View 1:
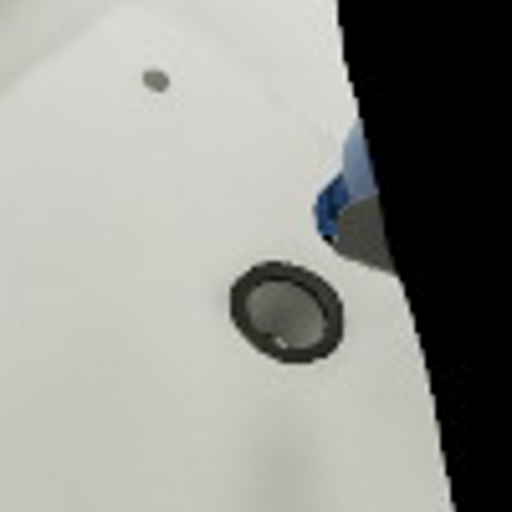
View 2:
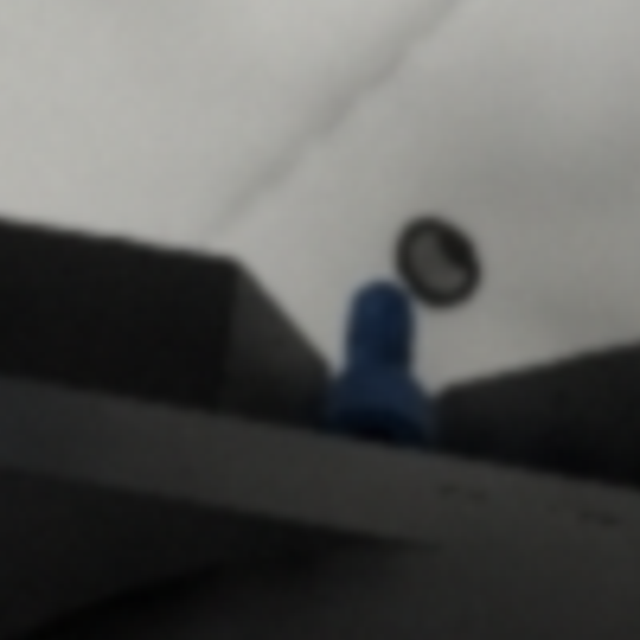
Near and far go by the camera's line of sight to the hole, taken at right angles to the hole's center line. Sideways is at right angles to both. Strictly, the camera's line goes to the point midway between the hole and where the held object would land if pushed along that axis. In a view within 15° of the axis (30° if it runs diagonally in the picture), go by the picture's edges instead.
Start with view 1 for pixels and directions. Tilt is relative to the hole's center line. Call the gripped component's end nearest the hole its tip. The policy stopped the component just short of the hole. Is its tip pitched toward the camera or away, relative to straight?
Its tip is pitched away from the camera.
